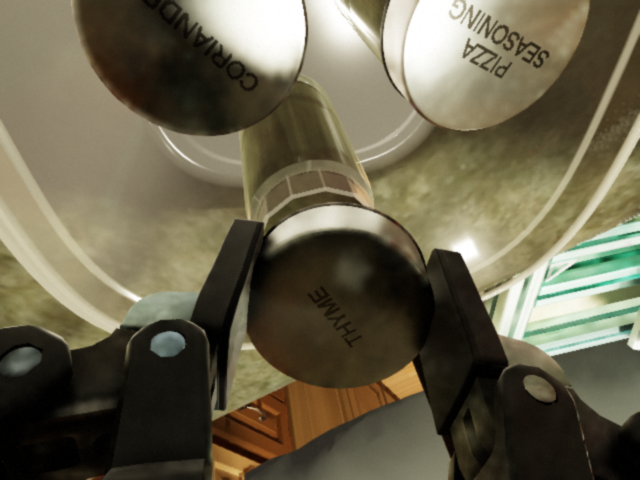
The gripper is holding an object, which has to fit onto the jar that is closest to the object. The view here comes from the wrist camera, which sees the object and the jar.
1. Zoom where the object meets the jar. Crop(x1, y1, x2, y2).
crop(170, 120, 450, 400)
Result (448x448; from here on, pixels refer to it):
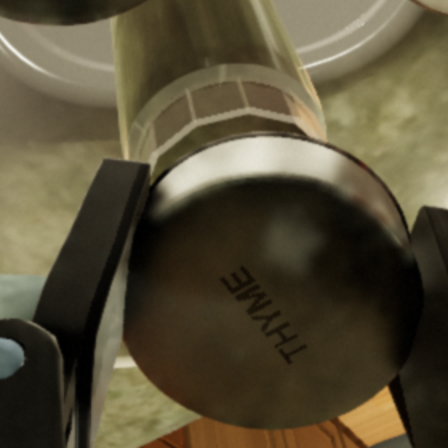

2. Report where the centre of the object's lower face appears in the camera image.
(268,262)

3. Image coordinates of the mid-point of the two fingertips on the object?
(269,229)

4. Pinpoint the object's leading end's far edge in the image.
(291,373)

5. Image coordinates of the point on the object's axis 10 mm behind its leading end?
(267,298)

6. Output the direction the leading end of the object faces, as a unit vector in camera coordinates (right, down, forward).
[0.05, -0.42, 0.91]

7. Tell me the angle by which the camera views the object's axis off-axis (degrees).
31°

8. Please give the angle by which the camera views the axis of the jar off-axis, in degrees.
43°

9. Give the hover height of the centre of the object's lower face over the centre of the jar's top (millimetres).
22.5 mm

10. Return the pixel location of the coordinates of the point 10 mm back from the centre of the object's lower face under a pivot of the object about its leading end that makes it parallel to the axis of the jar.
(282,312)

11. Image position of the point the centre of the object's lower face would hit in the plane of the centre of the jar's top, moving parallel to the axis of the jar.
(242,173)

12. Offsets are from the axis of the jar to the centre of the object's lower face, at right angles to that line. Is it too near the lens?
Yes

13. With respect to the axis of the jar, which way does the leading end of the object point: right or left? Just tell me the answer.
Right

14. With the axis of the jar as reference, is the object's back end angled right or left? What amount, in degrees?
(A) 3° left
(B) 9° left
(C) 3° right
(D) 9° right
B

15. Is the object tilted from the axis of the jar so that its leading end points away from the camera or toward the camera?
Away

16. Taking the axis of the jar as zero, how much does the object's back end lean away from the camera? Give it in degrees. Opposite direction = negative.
-19

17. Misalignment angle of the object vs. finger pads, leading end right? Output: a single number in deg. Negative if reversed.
2

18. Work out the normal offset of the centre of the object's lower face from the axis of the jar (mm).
4.5 mm
